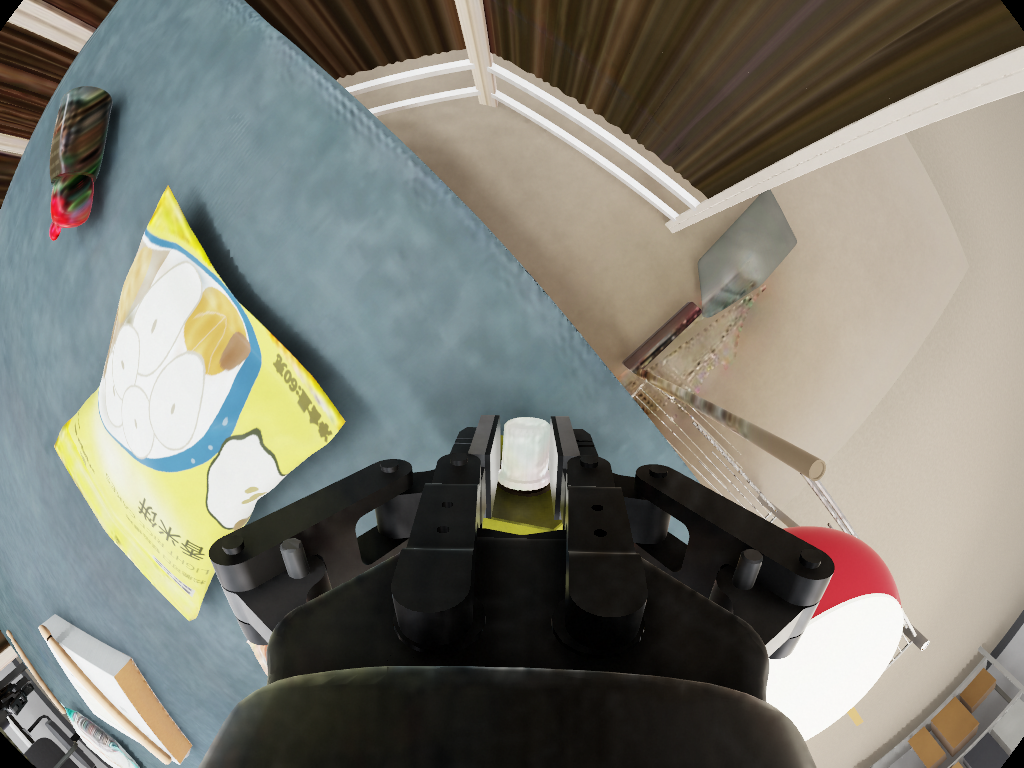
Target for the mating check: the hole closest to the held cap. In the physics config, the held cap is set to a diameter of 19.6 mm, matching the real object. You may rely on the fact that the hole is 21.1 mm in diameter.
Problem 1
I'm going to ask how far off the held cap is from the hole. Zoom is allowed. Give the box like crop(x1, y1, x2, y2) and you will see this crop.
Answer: crop(460, 400, 610, 550)
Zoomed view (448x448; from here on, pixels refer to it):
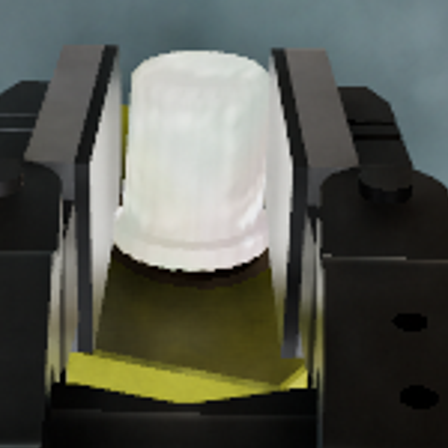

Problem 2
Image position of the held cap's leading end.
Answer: (191, 240)

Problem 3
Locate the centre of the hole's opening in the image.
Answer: (188, 227)

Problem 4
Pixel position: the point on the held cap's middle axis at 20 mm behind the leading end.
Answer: (195, 87)

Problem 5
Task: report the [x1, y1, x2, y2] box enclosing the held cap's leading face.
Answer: [110, 210, 271, 274]

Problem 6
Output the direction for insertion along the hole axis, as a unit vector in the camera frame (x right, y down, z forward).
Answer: [-0.10, 0.89, 0.44]

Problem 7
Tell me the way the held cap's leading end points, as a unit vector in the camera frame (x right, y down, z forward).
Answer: [-0.02, 0.98, 0.19]

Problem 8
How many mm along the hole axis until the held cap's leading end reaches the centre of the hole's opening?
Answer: 3.9 mm

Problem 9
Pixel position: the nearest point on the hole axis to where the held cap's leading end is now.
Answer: (191, 204)

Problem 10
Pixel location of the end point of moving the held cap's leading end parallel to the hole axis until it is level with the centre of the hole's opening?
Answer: (187, 264)

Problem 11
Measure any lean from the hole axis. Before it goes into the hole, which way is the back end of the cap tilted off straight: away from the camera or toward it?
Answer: The back end is tilted 14° away from the camera.

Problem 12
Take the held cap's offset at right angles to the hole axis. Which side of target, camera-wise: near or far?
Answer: Near.

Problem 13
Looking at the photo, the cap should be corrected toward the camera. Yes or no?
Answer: No

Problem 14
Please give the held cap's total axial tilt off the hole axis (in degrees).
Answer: 16°
